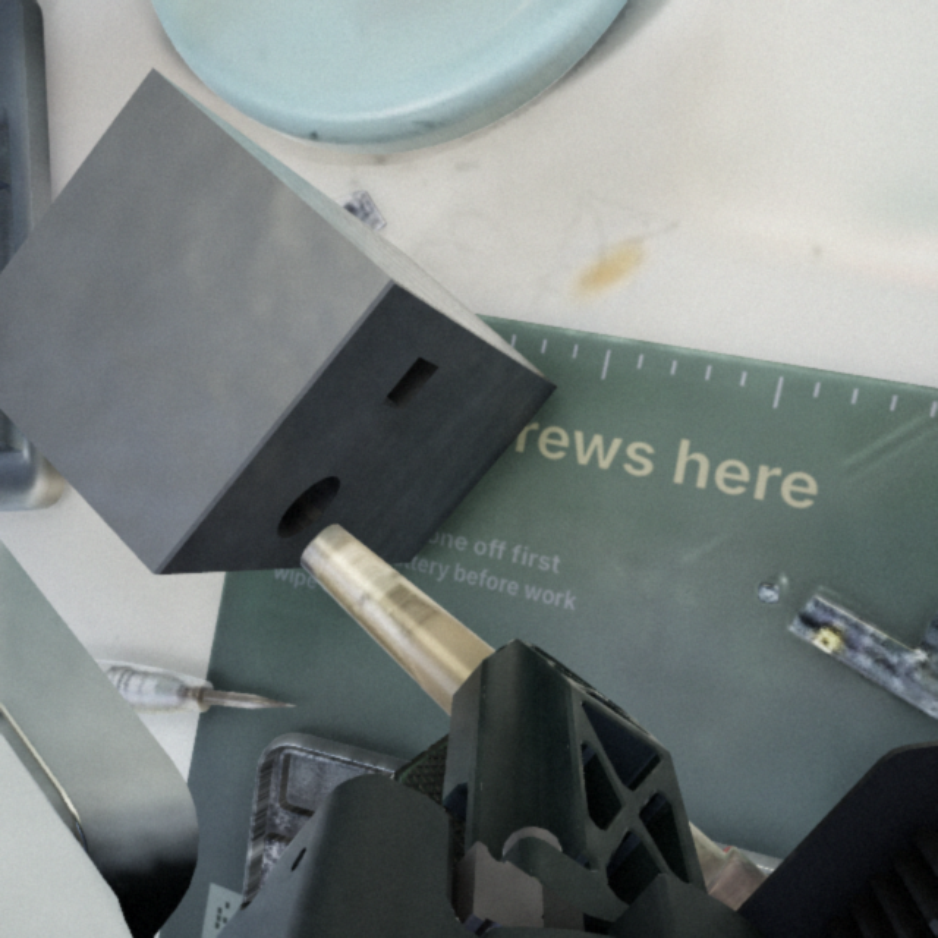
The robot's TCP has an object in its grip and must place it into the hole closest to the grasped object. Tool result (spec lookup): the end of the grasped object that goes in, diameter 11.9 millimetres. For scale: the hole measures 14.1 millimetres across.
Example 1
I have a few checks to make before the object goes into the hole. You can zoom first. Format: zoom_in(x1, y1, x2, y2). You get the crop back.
zoom_in(170, 430, 500, 760)
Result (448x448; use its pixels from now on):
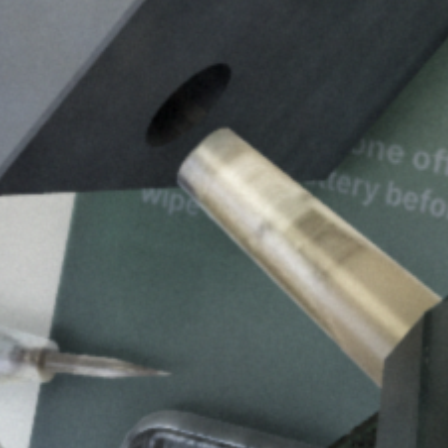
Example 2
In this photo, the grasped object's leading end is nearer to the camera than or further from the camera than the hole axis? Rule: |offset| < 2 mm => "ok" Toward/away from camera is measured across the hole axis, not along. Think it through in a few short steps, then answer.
Leading end at (201, 154), hole at (188, 105)
Gap along the axis ≈ 7.5 mm
Pushed straight in, it lands at (160, 113)
Its miss has a component of 13.8 px nearer to the camera
Scale that way ≈ 2.83 px/mm
Offset = 13.8 / 2.83 = 4.9 mm
=> Nearer
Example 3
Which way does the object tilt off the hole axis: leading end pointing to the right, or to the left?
Left
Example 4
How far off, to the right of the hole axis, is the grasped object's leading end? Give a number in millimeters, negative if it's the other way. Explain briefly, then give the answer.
Leading end at (201, 154), hole at (188, 105)
Gap along the axis ≈ 7.5 mm
Pushed straight in, it lands at (160, 113)
Its miss has a component of 25.7 px to the left
Scale that way ≈ 8.12 px/mm
Offset = 25.7 / 8.12 = 3.2 mm
=> -3.2
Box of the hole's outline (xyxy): [145, 63, 230, 146]
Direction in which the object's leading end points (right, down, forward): [-0.74, -0.63, 0.23]
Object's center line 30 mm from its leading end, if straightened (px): (375, 329)
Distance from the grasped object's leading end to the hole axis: 5.8 mm
